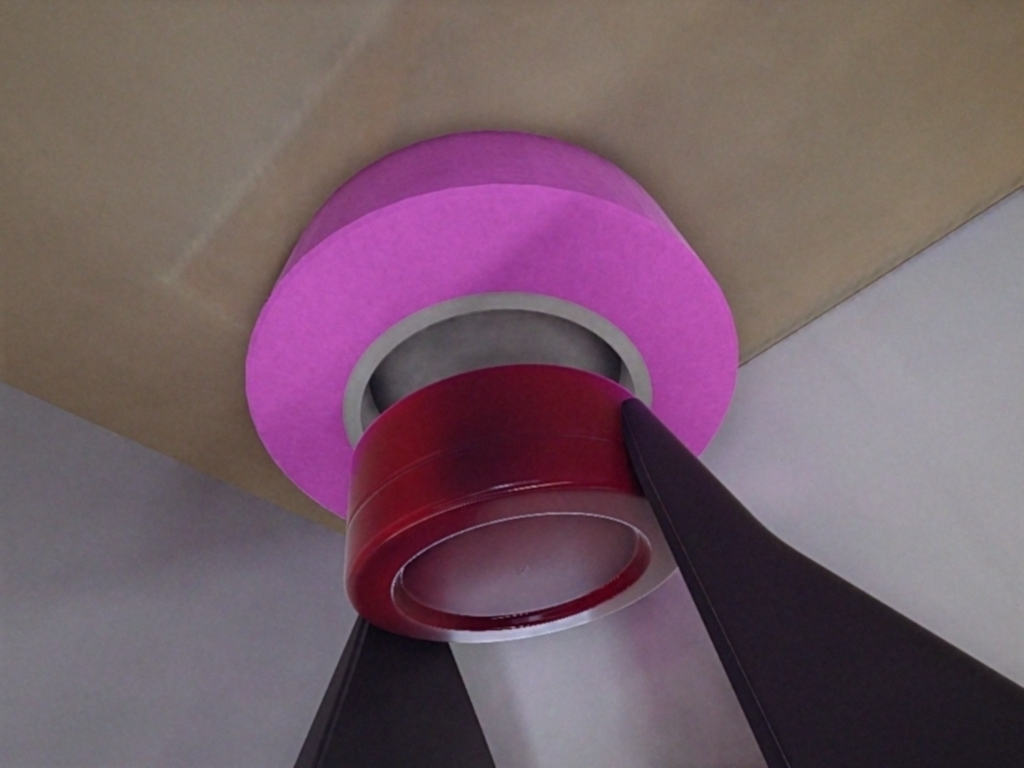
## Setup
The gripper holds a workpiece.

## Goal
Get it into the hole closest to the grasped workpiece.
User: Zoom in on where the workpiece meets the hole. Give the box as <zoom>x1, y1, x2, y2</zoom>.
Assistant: <zoom>170, 170, 740, 740</zoom>
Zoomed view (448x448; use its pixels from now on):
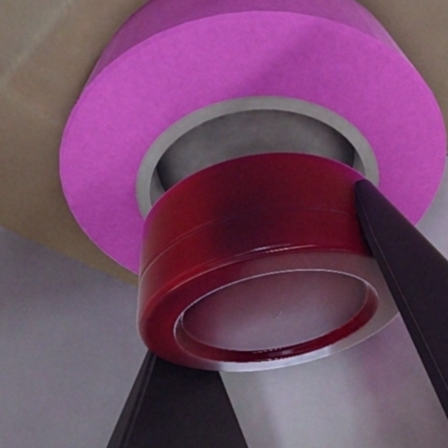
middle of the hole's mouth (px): [259, 199]
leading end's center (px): [264, 236]
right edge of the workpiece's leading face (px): [378, 220]
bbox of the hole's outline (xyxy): [150, 109, 365, 263]
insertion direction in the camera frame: [-0.08, -0.66, 0.75]
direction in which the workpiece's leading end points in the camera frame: [-0.15, -0.71, 0.69]
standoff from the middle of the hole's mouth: 12 mm
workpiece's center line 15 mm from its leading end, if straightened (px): [271, 309]
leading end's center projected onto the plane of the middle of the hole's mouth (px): [260, 193]
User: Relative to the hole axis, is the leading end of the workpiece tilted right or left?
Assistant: left
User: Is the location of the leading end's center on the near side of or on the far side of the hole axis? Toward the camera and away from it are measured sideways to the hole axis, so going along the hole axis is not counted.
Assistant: near side
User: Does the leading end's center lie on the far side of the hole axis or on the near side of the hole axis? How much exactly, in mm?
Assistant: near side, 2 mm
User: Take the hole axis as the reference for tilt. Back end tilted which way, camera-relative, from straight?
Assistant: Away from the camera.
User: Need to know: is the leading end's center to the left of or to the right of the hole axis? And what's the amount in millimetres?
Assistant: 0 mm
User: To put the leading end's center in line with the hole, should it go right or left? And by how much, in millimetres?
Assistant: 0 mm
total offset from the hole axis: 2 mm
